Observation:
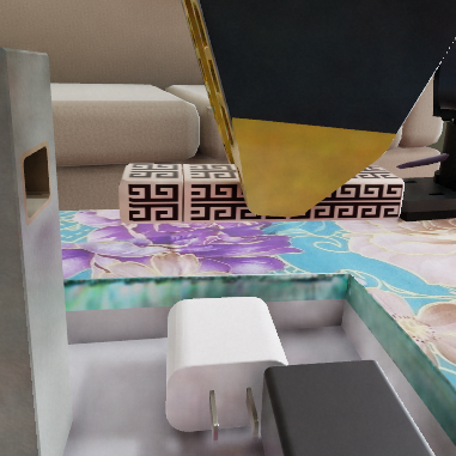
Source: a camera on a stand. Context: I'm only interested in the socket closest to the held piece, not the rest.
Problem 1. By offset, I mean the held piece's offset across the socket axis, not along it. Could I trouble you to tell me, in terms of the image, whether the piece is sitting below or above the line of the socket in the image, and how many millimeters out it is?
Below, 3.4 mm
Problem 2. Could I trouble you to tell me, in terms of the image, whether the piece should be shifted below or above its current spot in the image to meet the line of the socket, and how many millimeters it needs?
Above, 3.4 mm
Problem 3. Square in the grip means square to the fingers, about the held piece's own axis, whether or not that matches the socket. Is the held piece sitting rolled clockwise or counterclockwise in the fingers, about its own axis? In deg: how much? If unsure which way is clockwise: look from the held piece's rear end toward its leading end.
1° counterclockwise
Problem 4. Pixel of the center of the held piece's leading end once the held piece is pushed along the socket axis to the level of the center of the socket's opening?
(39, 192)
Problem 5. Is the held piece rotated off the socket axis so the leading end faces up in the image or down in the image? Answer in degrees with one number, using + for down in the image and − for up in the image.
0
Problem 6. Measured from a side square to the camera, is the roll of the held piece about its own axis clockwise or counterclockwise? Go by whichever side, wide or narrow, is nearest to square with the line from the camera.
Counterclockwise
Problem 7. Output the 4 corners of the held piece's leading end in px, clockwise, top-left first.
(124, 162), (125, 202), (119, 225), (117, 179)
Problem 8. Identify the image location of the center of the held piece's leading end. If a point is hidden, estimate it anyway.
(122, 192)
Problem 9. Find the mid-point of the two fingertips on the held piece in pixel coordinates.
(266, 203)
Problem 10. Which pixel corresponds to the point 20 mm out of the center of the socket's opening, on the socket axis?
(116, 179)
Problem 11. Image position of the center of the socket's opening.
(37, 180)
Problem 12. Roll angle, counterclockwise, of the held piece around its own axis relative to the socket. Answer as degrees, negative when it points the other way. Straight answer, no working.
3
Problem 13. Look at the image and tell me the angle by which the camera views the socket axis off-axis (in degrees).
75
